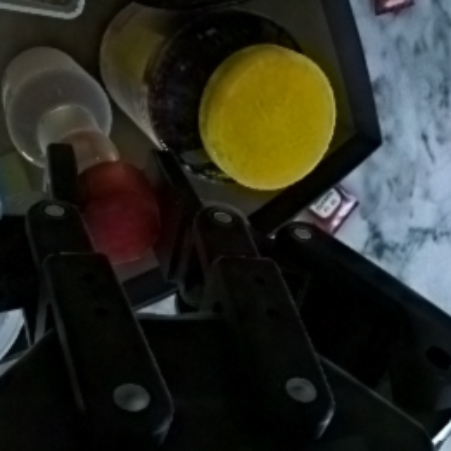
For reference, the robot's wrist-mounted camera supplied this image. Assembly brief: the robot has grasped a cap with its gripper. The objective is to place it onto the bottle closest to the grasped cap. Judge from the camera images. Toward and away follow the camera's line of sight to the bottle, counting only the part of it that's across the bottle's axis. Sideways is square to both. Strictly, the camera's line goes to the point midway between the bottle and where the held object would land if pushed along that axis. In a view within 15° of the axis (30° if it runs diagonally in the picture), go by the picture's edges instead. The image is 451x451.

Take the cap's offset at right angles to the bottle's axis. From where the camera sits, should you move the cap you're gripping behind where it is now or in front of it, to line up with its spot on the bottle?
Behind
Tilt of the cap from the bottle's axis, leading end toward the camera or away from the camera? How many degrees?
toward, 11°
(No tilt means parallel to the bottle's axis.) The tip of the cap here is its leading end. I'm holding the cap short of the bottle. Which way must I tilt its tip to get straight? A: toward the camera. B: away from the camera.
B
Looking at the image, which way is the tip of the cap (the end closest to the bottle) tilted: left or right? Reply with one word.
right
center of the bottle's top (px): (93, 183)
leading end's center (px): (109, 198)
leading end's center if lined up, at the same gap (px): (111, 219)
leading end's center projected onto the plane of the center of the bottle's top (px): (91, 164)
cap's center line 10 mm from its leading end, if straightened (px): (117, 212)
